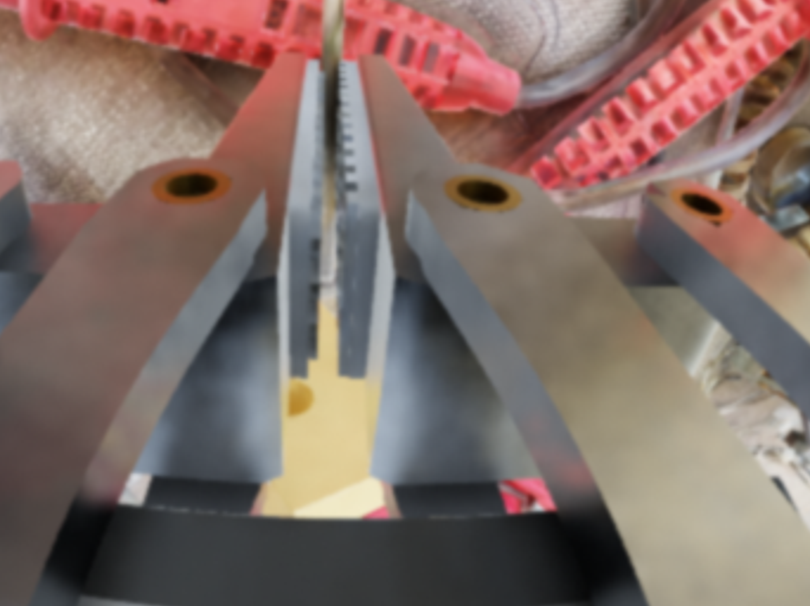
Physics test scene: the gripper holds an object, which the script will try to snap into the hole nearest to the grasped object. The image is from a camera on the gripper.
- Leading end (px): (324, 292)
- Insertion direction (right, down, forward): [-0.12, 0.86, 0.50]
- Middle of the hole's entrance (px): (287, 396)
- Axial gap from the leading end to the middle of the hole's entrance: 30.8 mm
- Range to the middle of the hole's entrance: 14.1 cm
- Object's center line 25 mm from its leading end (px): (328, 180)
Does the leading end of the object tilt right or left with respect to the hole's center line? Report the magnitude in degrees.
5.9° right
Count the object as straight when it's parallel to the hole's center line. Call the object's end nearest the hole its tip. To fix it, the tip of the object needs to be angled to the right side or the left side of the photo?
It needs to be angled to the left side.
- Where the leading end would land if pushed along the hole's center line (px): (307, 398)
